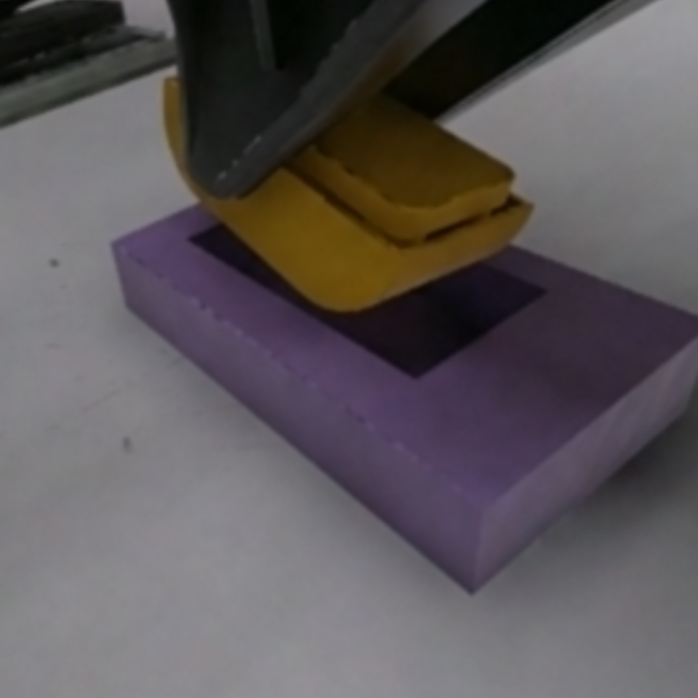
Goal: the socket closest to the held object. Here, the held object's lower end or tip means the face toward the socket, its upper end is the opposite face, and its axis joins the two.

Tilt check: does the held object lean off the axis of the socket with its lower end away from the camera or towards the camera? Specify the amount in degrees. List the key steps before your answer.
If it were straight, the held object would be seen about 61° from end-on
It's seen about 57° from end-on
Its upper end leans 61 - 57 = 4° towards the camera, so its lower end points away from the camera
Final answer: away, 4 degrees

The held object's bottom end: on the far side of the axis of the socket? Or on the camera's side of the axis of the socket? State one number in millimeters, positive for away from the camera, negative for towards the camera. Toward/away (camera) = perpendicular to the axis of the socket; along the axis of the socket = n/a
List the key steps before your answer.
Lower end at [310, 223], socket at [344, 261]
Gap along the axis ≈ 7.5 mm
Pushed straight in, it lands at [312, 255]
Its miss has a component of 7.9 px away from the camera
Scale that way ≈ 2.65 px/mm
Offset = 7.9 / 2.65 = 3.0 mm
Final answer: +3.0

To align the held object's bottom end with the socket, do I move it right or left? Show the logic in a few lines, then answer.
Lower end at [310, 223], socket at [344, 261]
Gap along the axis ≈ 7.5 mm
Pushed straight in, it lands at [312, 255]
Its miss has a component of 32.4 px left
Scale that way ≈ 5.11 px/mm
Offset = 32.4 / 5.11 = 6.3 mm
Final answer: right

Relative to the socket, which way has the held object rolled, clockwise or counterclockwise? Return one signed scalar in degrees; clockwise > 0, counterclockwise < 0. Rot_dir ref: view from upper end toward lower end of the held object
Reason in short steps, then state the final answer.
Across its lower end, its midline runs from [244, 170] to [388, 286]
Matched to the socket, that would run from [243, 170] to [389, 286]
So it's rolled about 1° clockwise
Final answer: +1

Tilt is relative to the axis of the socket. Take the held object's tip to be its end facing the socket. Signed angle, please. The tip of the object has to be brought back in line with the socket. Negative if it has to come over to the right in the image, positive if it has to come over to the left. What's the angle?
-15°
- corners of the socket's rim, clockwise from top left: [185, 239], [299, 185], [549, 290], [415, 380]
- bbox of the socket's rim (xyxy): [185, 185, 549, 380]
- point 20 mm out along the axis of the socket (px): [342, 168]
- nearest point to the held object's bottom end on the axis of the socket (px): [343, 228]
